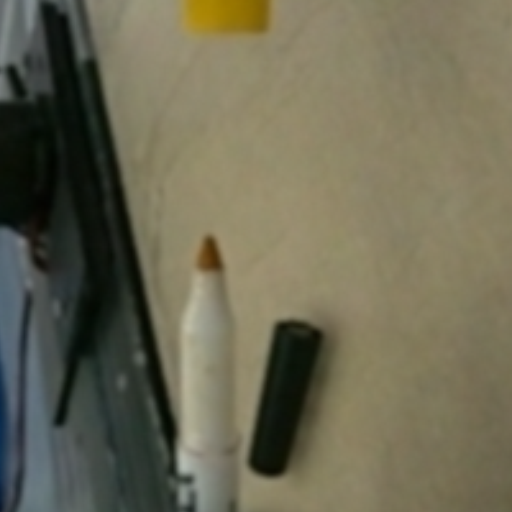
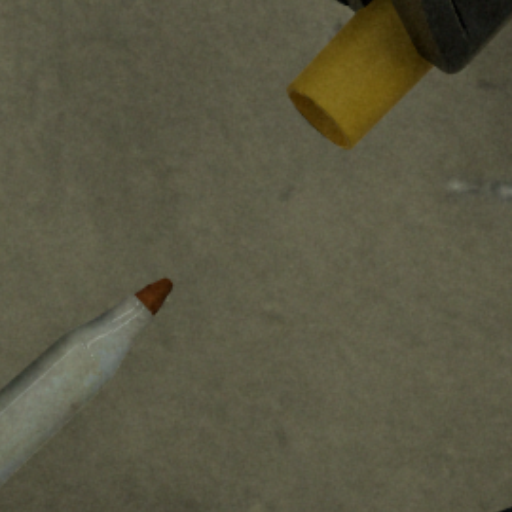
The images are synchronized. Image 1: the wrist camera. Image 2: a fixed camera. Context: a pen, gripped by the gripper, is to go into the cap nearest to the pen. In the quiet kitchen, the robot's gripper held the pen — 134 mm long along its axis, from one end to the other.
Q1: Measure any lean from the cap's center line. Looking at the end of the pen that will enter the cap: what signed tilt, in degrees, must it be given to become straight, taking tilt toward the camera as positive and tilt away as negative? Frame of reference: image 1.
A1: -5°

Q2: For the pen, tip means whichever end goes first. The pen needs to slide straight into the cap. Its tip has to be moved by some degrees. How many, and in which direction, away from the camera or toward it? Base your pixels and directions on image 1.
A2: 5 degrees, away from the camera.

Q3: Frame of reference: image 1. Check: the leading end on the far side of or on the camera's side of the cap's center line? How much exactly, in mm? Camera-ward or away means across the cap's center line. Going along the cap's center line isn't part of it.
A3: Camera's side, 2 mm

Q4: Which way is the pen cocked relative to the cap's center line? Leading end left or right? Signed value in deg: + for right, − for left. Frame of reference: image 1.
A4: 0
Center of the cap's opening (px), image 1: x=226, y=30
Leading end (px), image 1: x=209, y=235
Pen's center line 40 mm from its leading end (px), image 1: x=210, y=469
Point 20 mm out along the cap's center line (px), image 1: x=223, y=180
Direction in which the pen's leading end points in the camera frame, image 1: [0.02, -0.79, -0.61]
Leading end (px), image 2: x=170, y=280
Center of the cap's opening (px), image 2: x=318, y=118
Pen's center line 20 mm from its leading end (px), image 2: x=46, y=394
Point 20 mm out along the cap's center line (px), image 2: x=205, y=237
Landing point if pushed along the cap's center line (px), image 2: x=325, y=119
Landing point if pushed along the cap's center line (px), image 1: x=212, y=31

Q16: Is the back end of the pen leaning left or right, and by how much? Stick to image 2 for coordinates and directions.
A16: Left, 4°

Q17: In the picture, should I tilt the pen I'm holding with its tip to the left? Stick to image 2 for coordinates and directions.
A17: Yes
